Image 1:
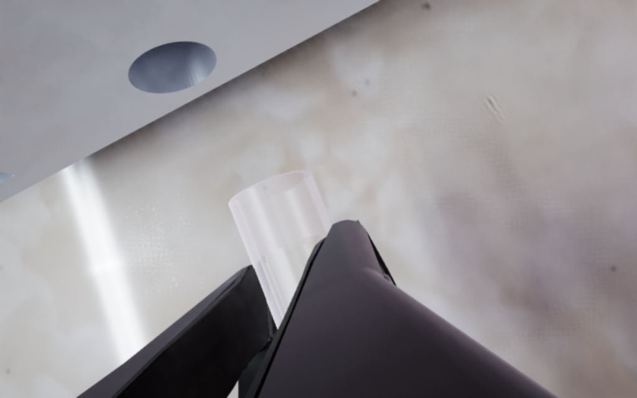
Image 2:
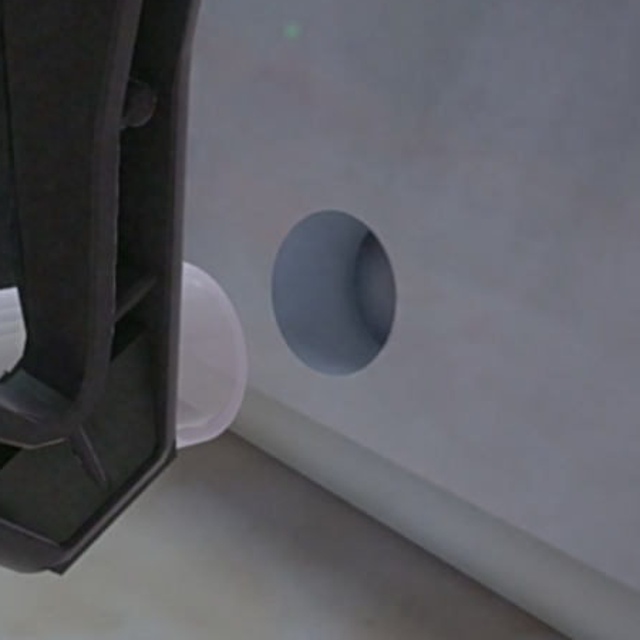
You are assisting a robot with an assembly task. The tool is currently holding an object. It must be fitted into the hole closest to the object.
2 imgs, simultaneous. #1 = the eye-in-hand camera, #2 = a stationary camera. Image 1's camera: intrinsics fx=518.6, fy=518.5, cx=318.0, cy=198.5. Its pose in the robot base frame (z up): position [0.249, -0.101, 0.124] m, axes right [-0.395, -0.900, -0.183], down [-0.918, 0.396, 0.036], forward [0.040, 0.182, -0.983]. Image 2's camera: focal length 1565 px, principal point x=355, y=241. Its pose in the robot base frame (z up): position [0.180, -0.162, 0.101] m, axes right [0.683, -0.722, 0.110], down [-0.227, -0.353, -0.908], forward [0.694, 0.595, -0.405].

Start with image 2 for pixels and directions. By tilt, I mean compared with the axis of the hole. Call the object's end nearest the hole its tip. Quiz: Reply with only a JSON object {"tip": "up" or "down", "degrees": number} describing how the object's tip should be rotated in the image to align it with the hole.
{"tip": "down", "degrees": 4}

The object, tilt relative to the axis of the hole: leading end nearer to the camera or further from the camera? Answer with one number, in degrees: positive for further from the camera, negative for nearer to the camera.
-2

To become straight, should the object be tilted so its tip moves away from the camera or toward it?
It should be tilted so its tip moves away from the camera.

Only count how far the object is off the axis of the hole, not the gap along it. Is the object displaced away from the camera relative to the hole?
No

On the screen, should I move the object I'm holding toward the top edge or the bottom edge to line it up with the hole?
top

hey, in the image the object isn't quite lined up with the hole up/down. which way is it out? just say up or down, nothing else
down
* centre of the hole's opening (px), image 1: x=173, y=69
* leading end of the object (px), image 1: x=270, y=188
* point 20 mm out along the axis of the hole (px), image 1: x=205, y=162
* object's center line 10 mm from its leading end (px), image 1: x=291, y=242
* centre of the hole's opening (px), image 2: x=331, y=293
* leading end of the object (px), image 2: x=183, y=351
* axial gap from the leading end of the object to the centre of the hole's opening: 29.8 mm
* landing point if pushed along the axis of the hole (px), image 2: x=408, y=321
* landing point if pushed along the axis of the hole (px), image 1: x=217, y=42
